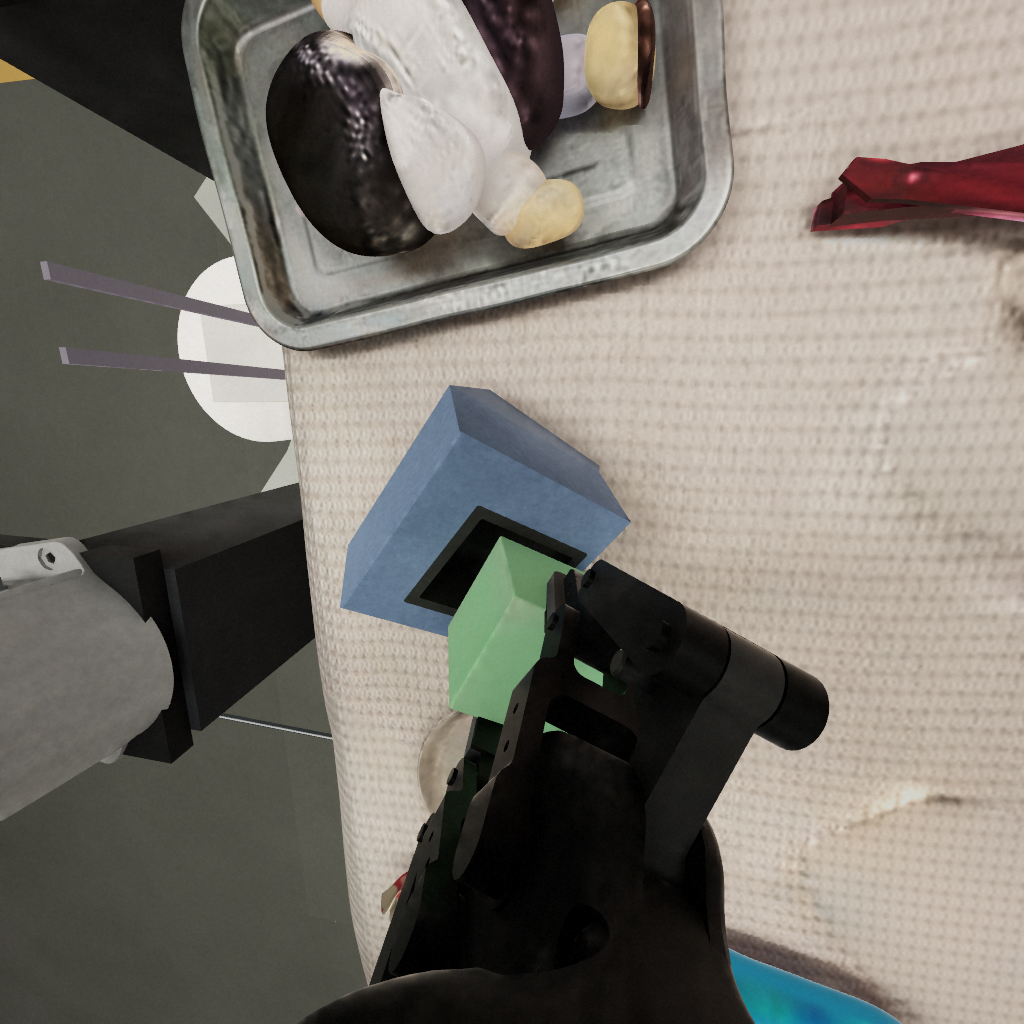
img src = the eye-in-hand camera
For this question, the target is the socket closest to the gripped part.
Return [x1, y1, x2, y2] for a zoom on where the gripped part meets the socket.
[380, 460, 680, 760]
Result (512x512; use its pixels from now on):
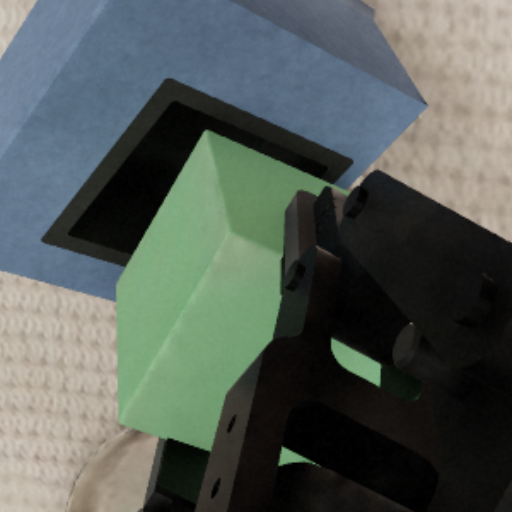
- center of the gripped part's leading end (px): [243, 242]
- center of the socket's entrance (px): [199, 200]
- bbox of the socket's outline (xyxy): [66, 98, 330, 282]
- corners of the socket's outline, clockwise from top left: [172, 98], [330, 167], [221, 282], [66, 234]
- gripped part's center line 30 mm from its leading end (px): [262, 314]
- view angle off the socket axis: 47°
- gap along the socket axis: 11.9 mm
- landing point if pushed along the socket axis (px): [234, 209]
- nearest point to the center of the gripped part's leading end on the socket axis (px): [207, 234]

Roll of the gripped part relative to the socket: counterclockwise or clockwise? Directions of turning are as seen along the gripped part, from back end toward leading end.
counterclockwise

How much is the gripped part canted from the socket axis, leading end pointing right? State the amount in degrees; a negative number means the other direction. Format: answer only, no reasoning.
1

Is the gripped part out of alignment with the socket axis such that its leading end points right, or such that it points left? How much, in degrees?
right, 1°

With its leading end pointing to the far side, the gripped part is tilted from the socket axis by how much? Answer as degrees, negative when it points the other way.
17

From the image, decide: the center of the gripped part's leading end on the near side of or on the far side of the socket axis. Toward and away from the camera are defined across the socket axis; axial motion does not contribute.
far side

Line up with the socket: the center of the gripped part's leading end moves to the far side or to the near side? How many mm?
near side, 7.0 mm
